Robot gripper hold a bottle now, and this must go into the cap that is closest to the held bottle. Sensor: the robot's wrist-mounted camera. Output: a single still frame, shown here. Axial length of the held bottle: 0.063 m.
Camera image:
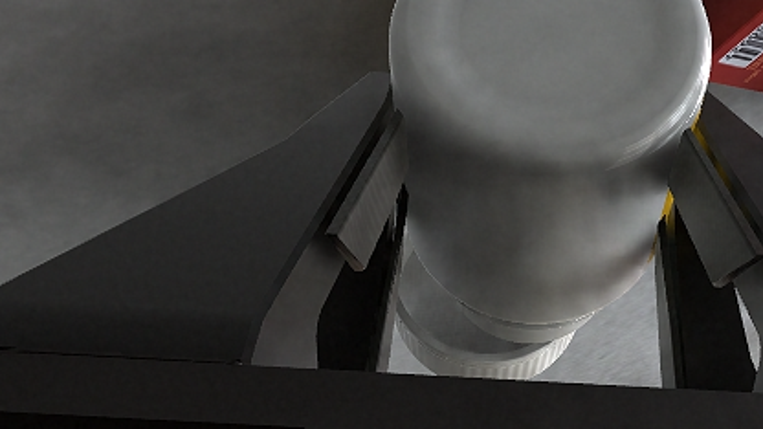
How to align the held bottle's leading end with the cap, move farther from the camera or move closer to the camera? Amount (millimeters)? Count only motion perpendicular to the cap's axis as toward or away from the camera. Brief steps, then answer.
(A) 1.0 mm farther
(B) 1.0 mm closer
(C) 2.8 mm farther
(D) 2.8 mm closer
Leading end at [528, 266], cap at [488, 263]
Gap along the axis ≈ 6.4 mm
Pushed straight in, it lands at [526, 283]
Its miss has a component of 16.6 px closer to the camera
Scale that way ≈ 5.87 px/mm
Offset = 16.6 / 5.87 = 2.8 mm
So: C
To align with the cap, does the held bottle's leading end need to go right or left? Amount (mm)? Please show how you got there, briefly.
Leading end at [528, 266], cap at [488, 263]
Gap along the axis ≈ 6.4 mm
Pushed straight in, it lands at [526, 283]
Its miss has a component of 39.8 px right
Scale that way ≈ 6.37 px/mm
Offset = 39.8 / 6.37 = 6.2 mm
So: left, 6.2 mm
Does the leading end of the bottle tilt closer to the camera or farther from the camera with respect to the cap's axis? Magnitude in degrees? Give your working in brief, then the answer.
If it were straight, the bottle would be seen about 24° from end-on
It's seen about 25° from end-on
Its back end leans 25 - 24 = 1° farther from the camera, so its leading end points closer to the camera
So: closer, 1°
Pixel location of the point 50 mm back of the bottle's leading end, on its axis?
[546, 86]
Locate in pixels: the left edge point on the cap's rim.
[393, 256]
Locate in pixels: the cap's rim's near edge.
[480, 354]
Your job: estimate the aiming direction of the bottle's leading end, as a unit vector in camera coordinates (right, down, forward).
[-0.04, 0.54, 0.84]
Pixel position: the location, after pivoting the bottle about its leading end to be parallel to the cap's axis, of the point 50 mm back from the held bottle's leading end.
[547, 91]
